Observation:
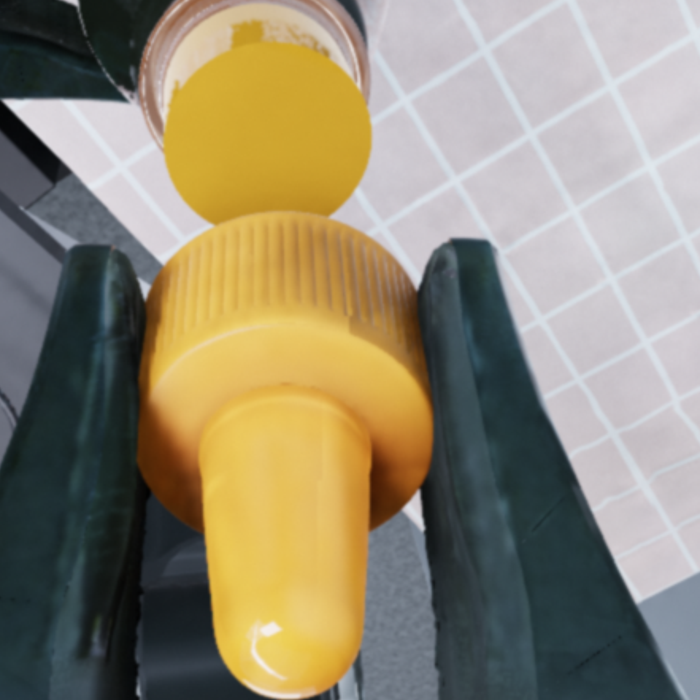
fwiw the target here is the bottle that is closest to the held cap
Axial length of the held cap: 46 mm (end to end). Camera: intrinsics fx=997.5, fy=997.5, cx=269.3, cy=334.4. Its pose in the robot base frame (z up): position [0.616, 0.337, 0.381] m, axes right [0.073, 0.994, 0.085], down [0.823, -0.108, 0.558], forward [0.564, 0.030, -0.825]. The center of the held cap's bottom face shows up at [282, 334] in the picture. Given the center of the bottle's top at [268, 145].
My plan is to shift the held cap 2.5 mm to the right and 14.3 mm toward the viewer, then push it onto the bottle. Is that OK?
Not yet. Swing the held cap's tail end 5° to the right, pivoting on its leading end. Then make that move, and push it straight on.
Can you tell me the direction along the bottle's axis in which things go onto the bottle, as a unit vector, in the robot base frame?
[0.00, 0.00, -1.00]
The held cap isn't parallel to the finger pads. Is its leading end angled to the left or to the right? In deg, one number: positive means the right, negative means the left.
0
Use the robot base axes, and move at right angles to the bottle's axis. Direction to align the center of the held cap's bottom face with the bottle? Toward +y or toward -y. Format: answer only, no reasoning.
+y
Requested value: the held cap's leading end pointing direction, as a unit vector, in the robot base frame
[0.01, 0.09, -1.00]
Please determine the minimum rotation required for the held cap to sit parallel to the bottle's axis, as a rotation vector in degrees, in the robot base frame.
[-5, 0, 0]
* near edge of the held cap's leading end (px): [258, 210]
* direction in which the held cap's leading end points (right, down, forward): [0.00, -0.56, 0.83]
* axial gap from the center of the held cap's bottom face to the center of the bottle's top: 19.4 mm
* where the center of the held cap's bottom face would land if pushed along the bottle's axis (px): [267, 250]
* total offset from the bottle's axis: 14.5 mm
